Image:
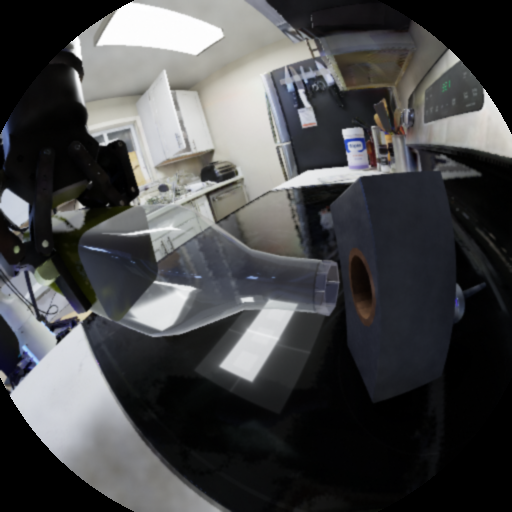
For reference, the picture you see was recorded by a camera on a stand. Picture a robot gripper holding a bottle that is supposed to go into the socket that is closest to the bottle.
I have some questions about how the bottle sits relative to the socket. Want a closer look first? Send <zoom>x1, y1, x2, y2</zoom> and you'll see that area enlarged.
<zoom>110, 140, 420, 450</zoom>
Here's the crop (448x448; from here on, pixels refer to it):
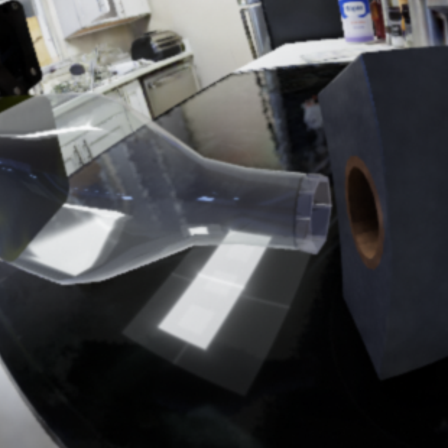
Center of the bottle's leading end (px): (319, 213)
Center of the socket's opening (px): (361, 212)
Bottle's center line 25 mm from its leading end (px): (241, 206)
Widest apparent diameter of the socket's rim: 93 px
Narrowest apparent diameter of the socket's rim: 27 px
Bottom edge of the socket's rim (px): (368, 258)
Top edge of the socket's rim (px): (352, 167)
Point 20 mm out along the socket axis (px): (303, 224)
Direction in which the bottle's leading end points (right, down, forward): [0.99, 0.09, -0.14]
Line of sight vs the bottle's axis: 75°
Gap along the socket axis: 15 mm
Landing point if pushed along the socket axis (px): (362, 204)

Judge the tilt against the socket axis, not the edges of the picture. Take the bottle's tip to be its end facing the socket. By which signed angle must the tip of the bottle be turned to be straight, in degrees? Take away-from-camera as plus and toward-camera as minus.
-7°

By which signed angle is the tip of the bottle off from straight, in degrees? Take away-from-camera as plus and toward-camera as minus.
+7°

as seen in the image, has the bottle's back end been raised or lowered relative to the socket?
it's been raised.

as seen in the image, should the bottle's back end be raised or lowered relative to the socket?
it should be lowered.
